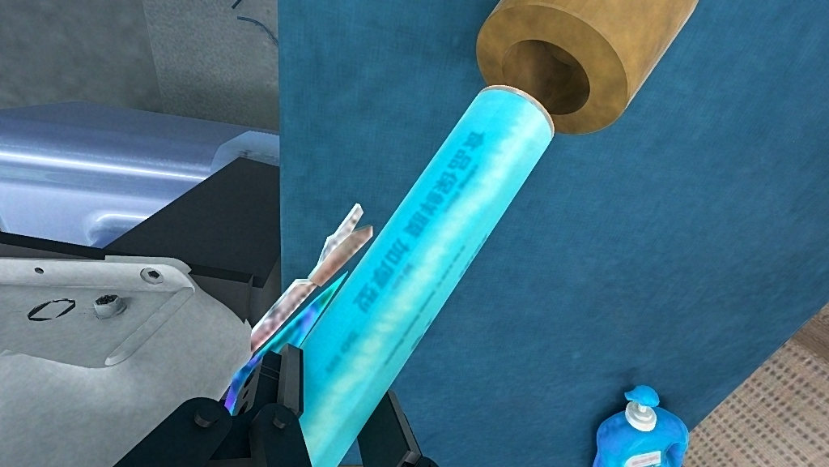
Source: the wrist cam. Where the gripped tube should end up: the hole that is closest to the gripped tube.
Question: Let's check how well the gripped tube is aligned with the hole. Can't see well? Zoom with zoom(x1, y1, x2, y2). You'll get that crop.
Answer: zoom(330, 0, 790, 460)
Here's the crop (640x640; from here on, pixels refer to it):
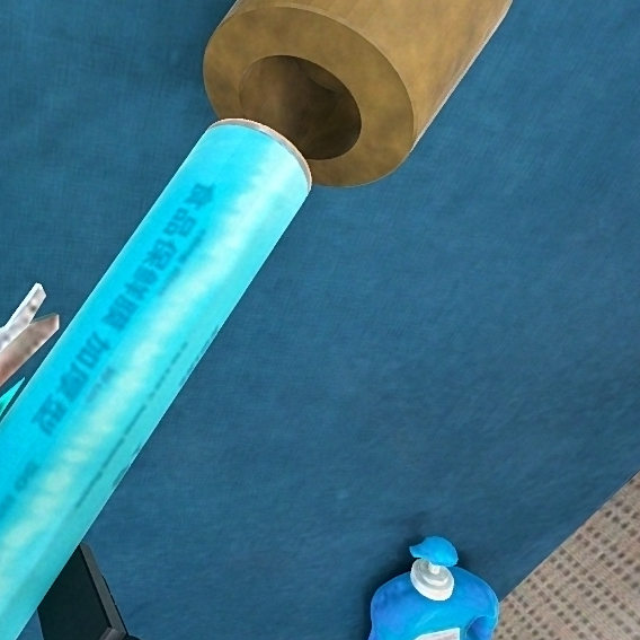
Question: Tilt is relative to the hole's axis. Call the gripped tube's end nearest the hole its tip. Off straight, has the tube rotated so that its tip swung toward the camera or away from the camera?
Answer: Away from the camera
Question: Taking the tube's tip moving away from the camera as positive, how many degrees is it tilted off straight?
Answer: 4°
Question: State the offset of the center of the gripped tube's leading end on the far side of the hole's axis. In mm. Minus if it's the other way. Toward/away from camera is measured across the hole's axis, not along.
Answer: +4.3
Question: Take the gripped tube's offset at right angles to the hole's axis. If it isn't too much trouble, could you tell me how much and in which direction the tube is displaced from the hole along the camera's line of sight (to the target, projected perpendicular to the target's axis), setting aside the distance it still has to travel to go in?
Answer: 4.3 mm away from the camera
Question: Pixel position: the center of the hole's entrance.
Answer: (295, 113)
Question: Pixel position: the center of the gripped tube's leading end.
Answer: (256, 163)
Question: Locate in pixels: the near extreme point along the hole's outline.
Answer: (326, 69)
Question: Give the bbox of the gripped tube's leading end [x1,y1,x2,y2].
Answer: [204, 114, 313, 203]
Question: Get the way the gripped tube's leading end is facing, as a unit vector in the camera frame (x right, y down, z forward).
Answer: [0.57, -0.82, 0.11]
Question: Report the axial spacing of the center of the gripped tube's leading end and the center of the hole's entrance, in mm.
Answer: 19.8 mm
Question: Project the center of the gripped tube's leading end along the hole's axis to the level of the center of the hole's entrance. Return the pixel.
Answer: (288, 118)
